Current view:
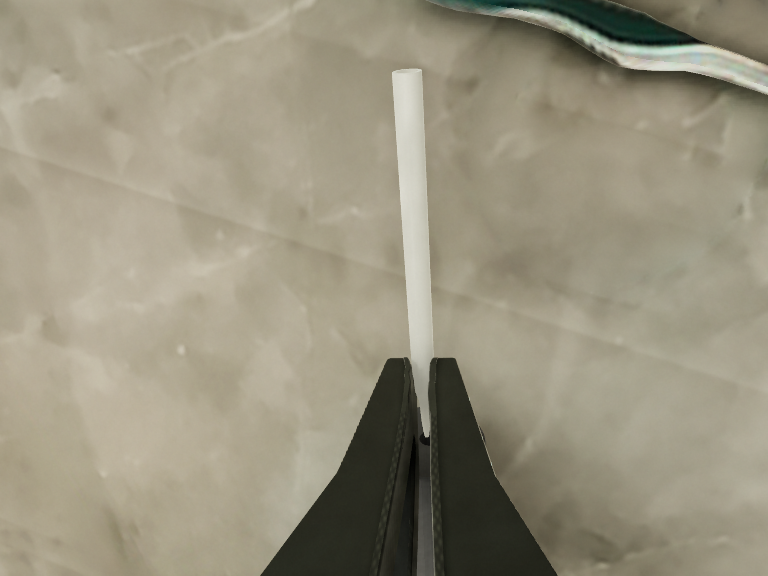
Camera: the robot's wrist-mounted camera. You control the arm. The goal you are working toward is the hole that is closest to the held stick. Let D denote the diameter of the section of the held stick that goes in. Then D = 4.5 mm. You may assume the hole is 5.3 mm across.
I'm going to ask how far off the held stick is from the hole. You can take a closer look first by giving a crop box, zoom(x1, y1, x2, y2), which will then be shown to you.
zoom(260, 310, 520, 570)
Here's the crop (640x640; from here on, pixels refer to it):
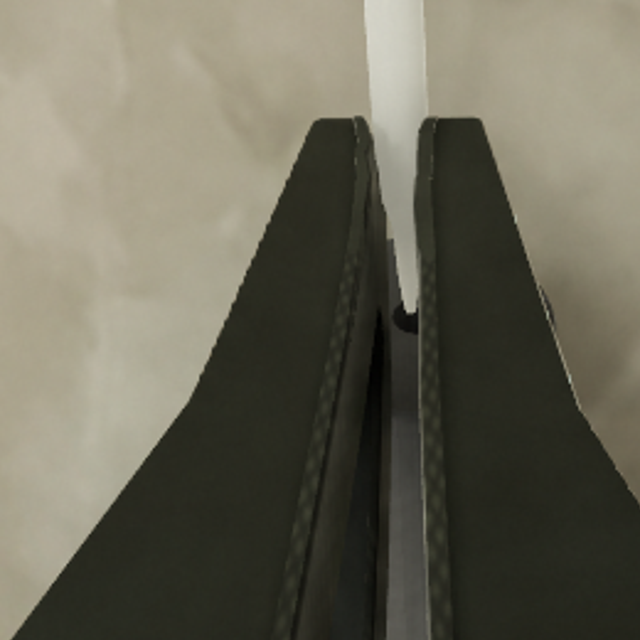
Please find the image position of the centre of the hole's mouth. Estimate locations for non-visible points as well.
(419, 316)
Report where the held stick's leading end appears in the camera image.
(410, 311)
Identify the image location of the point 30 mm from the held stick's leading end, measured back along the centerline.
(395, 37)
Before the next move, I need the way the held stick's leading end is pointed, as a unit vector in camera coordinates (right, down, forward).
[0.08, 0.87, 0.50]
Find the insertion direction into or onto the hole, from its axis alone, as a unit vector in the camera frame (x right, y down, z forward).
[0.06, 0.92, 0.39]
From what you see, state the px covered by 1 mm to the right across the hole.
10.1
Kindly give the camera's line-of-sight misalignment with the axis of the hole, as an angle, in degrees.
51°
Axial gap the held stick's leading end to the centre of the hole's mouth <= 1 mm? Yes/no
no
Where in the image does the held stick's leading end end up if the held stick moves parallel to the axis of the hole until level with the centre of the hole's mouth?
(413, 382)
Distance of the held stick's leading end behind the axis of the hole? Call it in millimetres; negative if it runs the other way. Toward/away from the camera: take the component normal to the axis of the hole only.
-9
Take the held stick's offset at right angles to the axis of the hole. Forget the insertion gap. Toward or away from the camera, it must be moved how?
Away from the camera
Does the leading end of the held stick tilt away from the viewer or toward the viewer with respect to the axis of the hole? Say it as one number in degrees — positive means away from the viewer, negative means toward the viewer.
7
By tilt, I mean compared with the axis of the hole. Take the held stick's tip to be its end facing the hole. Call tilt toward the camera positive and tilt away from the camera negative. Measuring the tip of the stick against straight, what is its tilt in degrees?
-7°
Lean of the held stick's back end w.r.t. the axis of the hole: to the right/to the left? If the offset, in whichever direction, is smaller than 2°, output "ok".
ok
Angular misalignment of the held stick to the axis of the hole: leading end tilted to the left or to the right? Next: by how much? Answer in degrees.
right, 1°
